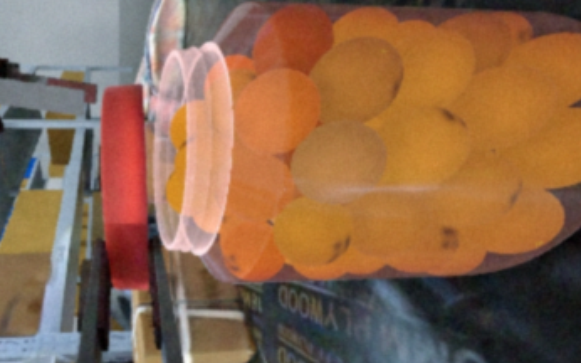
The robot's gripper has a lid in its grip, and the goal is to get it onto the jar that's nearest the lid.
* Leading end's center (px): (144, 192)
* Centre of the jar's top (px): (166, 157)
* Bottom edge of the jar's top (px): (164, 248)
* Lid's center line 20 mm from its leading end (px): (114, 193)
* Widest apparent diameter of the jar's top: 200 px
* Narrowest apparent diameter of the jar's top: 35 px
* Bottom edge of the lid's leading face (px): (147, 284)
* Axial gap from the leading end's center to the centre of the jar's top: 15 mm
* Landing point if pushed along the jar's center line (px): (167, 191)
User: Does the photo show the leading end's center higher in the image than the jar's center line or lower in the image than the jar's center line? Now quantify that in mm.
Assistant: Lower, 22 mm
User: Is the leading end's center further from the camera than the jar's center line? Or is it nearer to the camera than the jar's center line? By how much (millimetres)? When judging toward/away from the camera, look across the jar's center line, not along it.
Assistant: Can't tell exactly from this view: probably between 29 mm nearer and 4 mm nearer. I'd look again from closer, or from another side.
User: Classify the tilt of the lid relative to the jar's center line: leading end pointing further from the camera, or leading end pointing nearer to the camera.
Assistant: Nearer
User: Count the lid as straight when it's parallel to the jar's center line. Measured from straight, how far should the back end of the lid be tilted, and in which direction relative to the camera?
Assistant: 5°, toward the camera
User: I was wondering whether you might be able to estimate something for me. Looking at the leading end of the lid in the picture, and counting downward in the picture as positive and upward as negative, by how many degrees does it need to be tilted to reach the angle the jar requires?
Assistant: +2°
